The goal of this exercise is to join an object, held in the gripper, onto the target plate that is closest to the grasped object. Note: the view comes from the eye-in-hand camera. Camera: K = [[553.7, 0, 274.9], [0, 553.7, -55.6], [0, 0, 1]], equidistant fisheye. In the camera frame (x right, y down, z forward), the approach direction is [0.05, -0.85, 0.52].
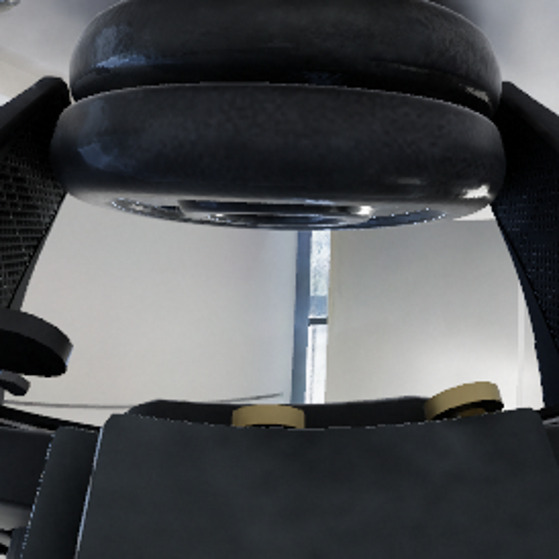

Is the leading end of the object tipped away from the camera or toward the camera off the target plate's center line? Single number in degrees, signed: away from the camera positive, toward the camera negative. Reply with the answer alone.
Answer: 1

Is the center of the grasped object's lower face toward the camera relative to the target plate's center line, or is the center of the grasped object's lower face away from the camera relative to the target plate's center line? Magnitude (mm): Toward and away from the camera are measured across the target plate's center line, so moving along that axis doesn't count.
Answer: Unclear from this view: probably between 2.0 mm toward and 8.0 mm away. A closer look or another angle would help.
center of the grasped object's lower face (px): [278, 146]
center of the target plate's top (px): [280, 134]
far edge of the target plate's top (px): [279, 164]
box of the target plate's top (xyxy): [74, 69, 489, 164]
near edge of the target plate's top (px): [284, 70]
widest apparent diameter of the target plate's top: 416 px
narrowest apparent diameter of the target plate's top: 93 px
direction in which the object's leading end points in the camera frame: [0.04, -0.84, 0.54]
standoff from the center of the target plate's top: 2.9 mm
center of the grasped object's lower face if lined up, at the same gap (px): [280, 147]
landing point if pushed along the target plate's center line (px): [278, 133]
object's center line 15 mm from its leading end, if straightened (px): [275, 215]
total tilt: 2°
